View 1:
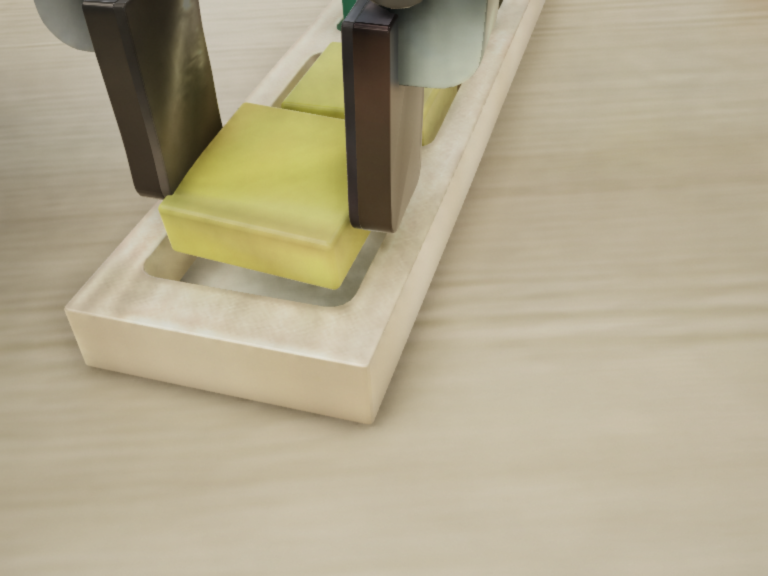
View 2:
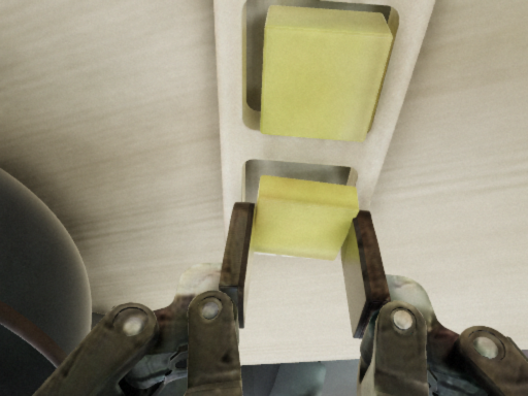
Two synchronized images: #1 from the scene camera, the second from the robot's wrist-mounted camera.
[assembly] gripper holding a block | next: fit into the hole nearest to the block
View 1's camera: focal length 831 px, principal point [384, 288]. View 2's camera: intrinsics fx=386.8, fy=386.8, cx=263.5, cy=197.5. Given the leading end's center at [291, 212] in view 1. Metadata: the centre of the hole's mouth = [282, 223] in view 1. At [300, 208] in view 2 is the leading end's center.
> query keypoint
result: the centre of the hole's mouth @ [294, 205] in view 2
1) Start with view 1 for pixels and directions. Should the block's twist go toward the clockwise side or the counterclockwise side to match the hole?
counterclockwise

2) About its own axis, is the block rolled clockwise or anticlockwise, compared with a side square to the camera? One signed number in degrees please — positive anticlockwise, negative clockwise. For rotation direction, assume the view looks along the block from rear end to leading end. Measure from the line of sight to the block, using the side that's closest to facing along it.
-33

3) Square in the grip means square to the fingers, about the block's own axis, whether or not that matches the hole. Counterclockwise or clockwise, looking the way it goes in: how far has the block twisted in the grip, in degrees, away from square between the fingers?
clockwise, 6 degrees

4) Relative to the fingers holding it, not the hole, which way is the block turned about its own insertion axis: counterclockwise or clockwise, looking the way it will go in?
Clockwise

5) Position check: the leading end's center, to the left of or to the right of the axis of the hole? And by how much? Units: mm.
2.1 mm right

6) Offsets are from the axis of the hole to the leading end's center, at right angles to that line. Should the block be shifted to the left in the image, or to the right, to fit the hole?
It should be shifted to the left.

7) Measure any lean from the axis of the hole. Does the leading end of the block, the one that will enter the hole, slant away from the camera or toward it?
away

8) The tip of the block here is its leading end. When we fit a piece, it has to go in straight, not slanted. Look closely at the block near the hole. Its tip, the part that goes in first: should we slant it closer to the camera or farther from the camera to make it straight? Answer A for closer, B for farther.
A
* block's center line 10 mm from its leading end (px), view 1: [283, 169]
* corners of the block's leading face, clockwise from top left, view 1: [253, 144], [405, 174], [338, 294], [170, 252]
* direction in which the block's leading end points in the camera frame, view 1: [0.07, 0.67, 0.74]
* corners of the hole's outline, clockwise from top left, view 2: [241, 158], [360, 167], [339, 243], [241, 235]
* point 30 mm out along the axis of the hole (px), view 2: [293, 271]
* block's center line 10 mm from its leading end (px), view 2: [300, 231]
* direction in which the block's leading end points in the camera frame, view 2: [0.07, -0.76, 0.64]
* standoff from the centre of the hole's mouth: 2.4 mm
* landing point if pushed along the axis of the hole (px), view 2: [300, 204]
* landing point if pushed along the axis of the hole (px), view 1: [293, 222]
